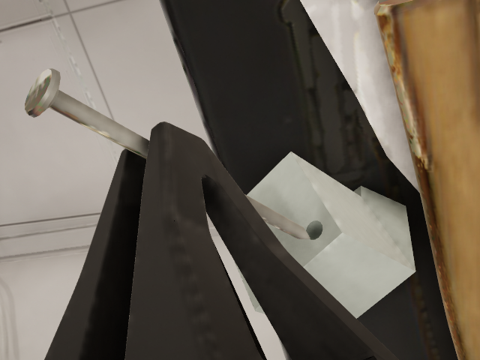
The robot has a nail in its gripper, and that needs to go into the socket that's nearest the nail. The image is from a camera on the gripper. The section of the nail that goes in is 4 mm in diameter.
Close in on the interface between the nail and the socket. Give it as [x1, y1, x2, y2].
[230, 180, 340, 290]
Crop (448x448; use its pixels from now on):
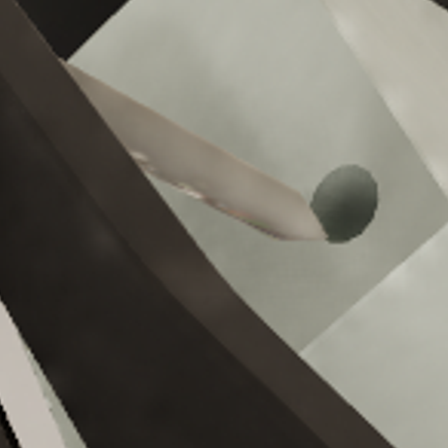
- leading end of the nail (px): (322, 235)
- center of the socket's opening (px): (343, 203)
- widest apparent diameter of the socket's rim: 82 px
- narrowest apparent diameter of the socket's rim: 64 px
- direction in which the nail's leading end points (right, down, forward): [0.66, 0.39, 0.64]
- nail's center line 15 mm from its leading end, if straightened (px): (193, 174)
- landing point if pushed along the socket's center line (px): (353, 250)

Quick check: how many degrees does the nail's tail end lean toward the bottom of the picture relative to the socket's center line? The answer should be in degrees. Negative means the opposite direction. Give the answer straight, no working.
-1.9

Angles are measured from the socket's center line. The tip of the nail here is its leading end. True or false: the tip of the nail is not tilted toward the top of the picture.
True

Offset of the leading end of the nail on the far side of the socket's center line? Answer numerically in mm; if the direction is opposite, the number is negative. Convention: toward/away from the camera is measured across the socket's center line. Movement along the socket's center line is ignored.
-3

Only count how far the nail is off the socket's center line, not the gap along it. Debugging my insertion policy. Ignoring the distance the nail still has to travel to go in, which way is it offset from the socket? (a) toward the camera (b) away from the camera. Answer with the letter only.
a
